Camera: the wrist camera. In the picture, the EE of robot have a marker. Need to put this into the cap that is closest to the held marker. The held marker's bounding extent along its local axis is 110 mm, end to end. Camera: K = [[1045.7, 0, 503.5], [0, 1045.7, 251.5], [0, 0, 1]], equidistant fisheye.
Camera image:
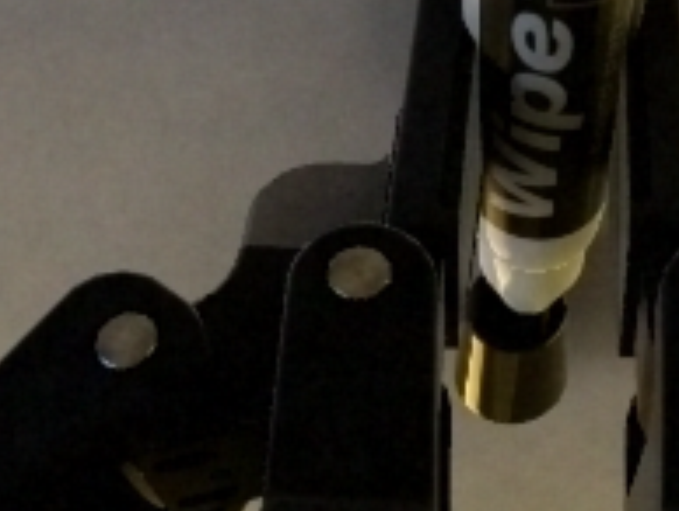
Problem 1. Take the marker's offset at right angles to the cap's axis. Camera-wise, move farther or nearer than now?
Nearer
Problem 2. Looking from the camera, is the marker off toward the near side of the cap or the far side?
Far side
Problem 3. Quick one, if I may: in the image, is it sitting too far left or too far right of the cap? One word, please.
right
